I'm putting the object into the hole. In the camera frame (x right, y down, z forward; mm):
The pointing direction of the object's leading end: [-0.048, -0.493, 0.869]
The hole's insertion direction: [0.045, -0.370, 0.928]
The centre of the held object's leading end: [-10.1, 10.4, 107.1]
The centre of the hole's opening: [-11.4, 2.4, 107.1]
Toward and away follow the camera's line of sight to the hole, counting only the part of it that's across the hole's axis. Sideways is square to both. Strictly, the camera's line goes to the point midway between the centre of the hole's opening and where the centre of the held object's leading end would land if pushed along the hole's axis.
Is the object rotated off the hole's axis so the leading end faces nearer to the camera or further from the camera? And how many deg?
Nearer, 6°
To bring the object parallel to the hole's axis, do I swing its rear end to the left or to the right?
Left
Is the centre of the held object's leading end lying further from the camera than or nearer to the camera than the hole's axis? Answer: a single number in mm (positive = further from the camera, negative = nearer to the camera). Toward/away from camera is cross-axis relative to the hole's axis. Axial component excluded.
6.6
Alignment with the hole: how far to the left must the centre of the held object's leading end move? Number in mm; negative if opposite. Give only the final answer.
3.7
